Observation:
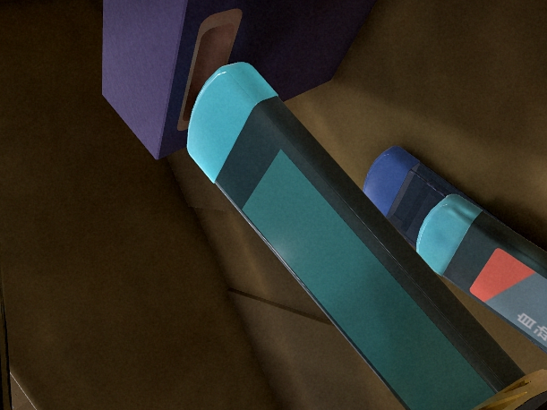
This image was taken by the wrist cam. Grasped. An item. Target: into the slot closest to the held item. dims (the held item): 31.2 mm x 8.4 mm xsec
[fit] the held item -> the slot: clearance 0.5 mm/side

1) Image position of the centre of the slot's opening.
x=206, y=76
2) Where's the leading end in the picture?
x=205, y=98
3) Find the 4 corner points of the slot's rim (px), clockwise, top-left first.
x=202, y=30, x=237, y=20, x=209, y=111, x=181, y=123
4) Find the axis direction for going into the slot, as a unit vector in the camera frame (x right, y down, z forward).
[-0.65, -0.75, 0.12]
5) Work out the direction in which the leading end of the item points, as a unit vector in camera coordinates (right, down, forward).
[-0.66, -0.75, 0.12]
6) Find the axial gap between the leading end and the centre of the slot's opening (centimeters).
0.52
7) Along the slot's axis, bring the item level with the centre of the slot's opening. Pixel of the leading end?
x=191, y=82
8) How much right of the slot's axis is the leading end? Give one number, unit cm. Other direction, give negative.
-0.37
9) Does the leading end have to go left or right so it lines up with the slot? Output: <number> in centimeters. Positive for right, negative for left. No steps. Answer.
+0.37
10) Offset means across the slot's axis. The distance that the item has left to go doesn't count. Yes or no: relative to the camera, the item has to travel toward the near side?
No
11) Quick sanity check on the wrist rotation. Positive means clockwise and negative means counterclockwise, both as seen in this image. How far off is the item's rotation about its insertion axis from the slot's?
7.0°
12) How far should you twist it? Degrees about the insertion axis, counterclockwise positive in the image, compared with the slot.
+7.0
